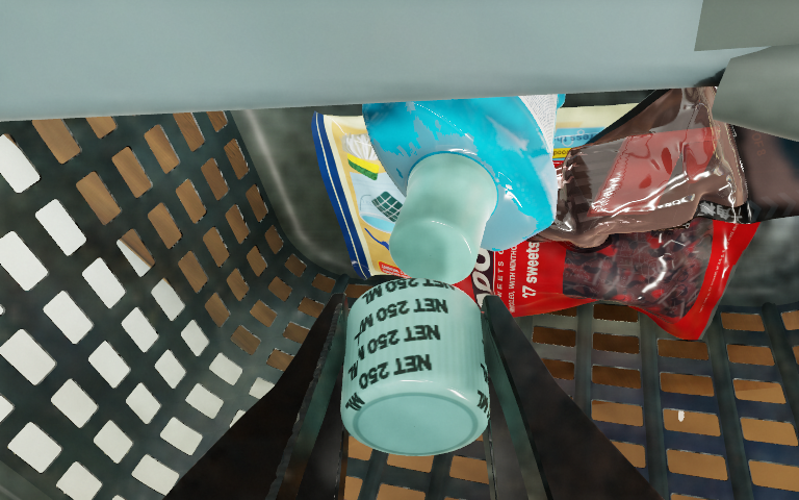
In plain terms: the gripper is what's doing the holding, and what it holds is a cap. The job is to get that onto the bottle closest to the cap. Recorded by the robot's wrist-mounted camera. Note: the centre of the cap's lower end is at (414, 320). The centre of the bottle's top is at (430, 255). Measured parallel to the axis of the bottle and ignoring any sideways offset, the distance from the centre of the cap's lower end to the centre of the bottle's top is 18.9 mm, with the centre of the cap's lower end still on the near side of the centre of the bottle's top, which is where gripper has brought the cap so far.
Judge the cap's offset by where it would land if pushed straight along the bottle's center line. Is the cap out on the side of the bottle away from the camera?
Yes

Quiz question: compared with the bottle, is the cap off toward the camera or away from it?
Away from it

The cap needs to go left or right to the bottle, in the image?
Left

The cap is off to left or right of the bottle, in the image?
Right

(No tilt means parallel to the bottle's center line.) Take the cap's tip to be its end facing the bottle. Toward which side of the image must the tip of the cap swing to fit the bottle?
Right

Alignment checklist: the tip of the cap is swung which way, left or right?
left

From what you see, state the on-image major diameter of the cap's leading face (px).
133

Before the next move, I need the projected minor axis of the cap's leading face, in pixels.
85

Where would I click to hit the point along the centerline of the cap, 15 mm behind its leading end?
(415, 372)

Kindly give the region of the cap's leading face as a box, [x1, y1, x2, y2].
[348, 274, 481, 359]

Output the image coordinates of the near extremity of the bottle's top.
(441, 223)

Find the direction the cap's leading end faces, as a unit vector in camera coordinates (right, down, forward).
[0.02, -0.68, 0.73]

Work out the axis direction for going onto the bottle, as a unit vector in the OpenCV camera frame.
[0.26, -0.66, 0.71]

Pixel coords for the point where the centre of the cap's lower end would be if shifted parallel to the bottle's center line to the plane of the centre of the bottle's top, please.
(431, 268)
